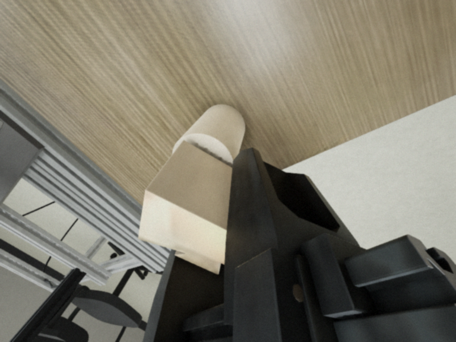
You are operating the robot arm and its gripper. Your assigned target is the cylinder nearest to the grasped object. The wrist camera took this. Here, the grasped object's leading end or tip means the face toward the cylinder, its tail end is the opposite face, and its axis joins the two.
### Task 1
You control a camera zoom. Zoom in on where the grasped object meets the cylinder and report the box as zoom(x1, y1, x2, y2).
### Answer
zoom(150, 90, 390, 330)
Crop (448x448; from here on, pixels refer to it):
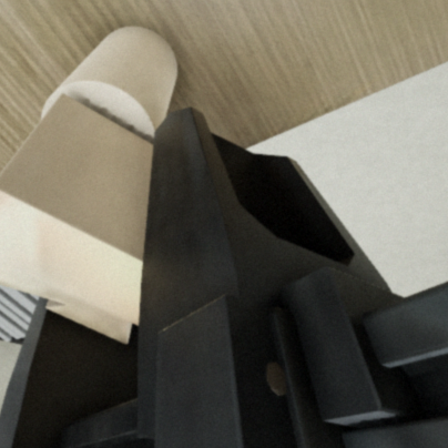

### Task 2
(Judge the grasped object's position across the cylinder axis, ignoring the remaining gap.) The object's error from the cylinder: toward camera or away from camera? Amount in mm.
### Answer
Away from camera, 6.3 mm.

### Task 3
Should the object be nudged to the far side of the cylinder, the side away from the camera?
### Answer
No

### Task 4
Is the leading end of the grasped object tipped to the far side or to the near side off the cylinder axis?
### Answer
Near side

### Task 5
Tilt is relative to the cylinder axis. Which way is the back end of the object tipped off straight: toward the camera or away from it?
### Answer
The back end is tipped away from the camera.

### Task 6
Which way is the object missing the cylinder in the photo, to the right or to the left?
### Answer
It's missing it to the right.

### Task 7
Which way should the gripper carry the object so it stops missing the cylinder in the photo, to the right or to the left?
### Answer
It should carry it to the left.
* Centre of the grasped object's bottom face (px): [161, 187]
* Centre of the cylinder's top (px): [97, 137]
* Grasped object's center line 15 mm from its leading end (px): [151, 235]
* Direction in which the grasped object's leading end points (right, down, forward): [0.18, -0.61, 0.77]
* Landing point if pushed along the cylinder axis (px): [162, 183]
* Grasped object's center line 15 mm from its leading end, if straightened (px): [151, 231]
